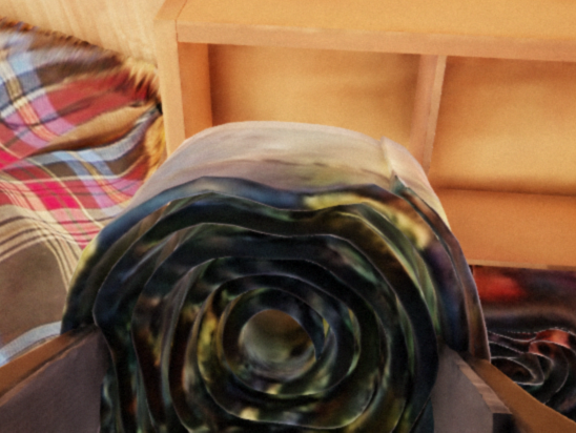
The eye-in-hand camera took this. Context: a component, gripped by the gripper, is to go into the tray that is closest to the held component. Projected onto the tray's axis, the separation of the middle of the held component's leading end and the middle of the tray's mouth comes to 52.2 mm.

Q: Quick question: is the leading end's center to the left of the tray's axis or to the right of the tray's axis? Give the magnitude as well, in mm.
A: Right, 0.4 mm
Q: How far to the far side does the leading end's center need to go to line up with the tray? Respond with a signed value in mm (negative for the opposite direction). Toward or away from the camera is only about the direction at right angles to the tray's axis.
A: 0.3
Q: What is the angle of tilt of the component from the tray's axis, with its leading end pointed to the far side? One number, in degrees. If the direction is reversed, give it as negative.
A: 19
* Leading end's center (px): [291, 259]
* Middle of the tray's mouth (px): [303, 157]
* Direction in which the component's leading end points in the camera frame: [0.05, -0.28, 0.96]
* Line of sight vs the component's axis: 23°
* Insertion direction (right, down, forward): [0.08, -0.58, 0.81]
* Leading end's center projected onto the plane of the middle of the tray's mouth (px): [304, 157]
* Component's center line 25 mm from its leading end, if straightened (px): [283, 326]
